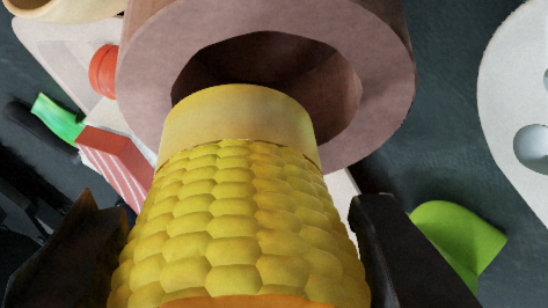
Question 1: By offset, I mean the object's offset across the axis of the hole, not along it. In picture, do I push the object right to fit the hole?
Yes
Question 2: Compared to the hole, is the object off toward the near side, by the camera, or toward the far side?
Toward the far side, 4.1 mm.
